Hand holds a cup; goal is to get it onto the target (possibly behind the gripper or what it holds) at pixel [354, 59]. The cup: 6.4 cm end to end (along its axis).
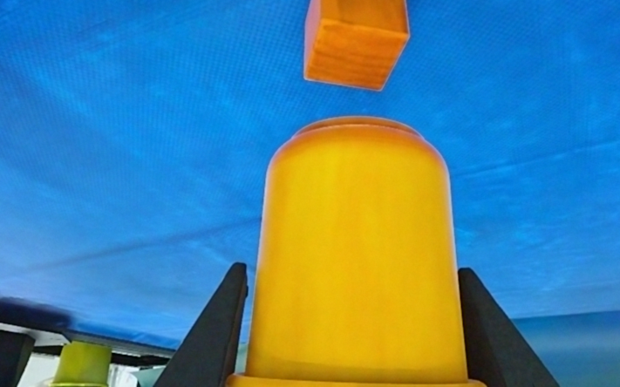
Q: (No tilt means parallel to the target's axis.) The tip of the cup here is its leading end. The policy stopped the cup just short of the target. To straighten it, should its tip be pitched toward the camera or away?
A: Its tip should be pitched away from the camera.

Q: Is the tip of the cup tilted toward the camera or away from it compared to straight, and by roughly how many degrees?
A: Toward the camera, 7°

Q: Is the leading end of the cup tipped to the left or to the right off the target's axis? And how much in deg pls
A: Right, 3°

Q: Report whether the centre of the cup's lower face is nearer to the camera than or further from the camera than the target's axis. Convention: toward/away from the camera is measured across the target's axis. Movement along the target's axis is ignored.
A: Further
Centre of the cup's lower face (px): (357, 148)
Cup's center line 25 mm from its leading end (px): (356, 234)
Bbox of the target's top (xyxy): [302, 19, 411, 92]
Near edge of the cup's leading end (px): (355, 115)
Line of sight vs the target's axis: 47°
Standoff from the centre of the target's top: 24.8 mm
